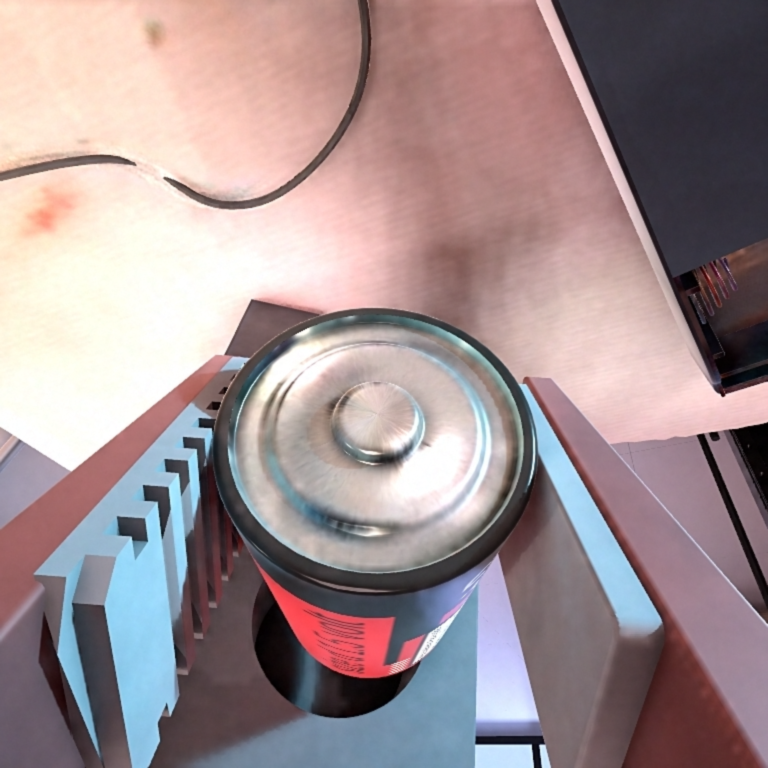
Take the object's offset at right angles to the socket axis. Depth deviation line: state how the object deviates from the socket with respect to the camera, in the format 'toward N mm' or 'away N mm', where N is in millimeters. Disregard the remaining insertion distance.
away 6.0 mm

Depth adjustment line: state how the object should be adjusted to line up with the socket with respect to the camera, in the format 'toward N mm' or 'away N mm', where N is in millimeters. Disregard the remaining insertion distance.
toward 6.0 mm

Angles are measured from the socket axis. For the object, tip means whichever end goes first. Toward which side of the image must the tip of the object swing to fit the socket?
Left

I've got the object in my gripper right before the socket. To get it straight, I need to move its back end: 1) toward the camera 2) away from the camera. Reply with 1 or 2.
2

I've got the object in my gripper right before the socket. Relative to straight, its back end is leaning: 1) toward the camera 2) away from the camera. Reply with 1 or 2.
1

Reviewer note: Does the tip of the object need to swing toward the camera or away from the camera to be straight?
The tip needs to swing 8.3° toward the camera.

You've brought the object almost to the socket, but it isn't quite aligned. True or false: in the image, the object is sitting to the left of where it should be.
False

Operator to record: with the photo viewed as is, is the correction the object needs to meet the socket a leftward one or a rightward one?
Leftward
